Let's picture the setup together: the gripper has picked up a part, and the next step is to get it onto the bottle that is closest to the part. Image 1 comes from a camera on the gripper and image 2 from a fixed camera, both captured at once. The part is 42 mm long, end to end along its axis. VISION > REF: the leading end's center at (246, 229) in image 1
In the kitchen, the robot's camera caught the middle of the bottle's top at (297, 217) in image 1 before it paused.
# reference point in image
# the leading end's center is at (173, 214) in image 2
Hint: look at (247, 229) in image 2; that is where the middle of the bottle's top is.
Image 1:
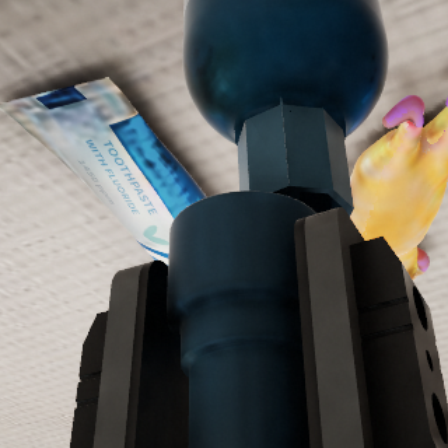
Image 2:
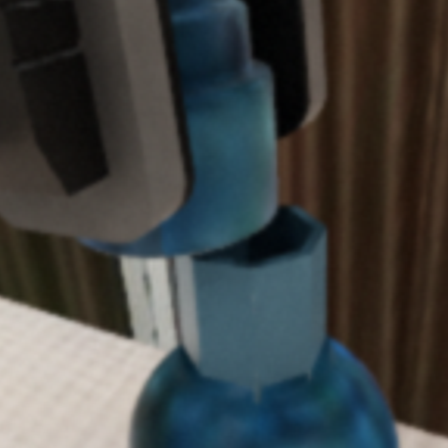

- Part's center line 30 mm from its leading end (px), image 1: (257, 408)
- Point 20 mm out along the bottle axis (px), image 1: (305, 326)
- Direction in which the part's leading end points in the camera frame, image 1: [-0.06, -0.83, 0.56]
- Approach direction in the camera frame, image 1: [-0.04, -0.83, 0.55]
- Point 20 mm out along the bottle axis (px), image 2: (238, 69)
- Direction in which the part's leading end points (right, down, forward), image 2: [0.09, 0.92, 0.39]
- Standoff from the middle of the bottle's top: 3.8 mm
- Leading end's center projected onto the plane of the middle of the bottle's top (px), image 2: (176, 243)
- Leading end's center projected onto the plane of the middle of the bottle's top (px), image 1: (245, 209)
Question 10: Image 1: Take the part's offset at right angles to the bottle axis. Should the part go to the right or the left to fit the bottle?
It should go to the right.
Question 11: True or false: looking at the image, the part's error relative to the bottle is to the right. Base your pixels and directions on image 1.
False
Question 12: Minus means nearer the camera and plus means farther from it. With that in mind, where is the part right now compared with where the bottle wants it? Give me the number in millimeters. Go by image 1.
-3.3 mm
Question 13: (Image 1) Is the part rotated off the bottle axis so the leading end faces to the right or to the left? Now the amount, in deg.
Left, 1 deg
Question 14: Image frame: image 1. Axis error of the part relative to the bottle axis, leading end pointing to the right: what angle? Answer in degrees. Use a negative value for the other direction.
-1
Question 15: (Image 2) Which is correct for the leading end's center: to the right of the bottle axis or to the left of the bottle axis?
Left
